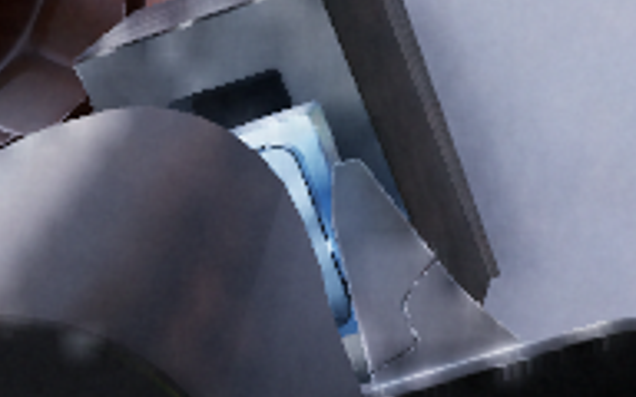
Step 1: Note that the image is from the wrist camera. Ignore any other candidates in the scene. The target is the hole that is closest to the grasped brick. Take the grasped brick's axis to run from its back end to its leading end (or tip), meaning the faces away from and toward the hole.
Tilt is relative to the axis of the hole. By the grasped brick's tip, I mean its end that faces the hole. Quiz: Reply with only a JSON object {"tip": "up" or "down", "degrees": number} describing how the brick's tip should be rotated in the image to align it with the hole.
{"tip": "up", "degrees": 10.8}
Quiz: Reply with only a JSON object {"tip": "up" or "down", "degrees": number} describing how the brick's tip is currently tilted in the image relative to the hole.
{"tip": "down", "degrees": 10.8}
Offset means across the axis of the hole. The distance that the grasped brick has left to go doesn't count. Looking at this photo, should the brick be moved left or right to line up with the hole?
It should be moved left.
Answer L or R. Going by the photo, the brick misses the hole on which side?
R
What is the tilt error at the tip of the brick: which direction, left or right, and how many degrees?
Left, 5.0°
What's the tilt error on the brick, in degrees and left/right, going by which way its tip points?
5.0° left
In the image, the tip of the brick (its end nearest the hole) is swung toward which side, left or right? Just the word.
left
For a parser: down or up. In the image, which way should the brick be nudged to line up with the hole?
up
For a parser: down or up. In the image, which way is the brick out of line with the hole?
down
